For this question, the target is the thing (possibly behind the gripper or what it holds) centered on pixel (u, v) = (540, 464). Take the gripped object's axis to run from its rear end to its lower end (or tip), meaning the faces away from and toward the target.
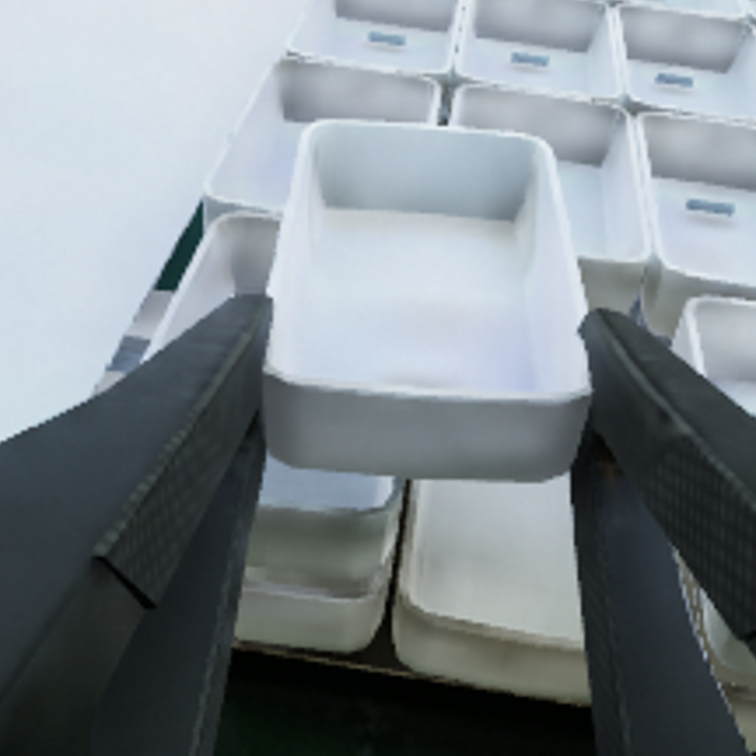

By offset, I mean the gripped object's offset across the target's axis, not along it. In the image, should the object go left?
No

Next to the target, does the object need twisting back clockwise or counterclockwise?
clockwise

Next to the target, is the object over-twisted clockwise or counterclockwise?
counterclockwise

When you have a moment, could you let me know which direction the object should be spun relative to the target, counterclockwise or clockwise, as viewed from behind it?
Clockwise
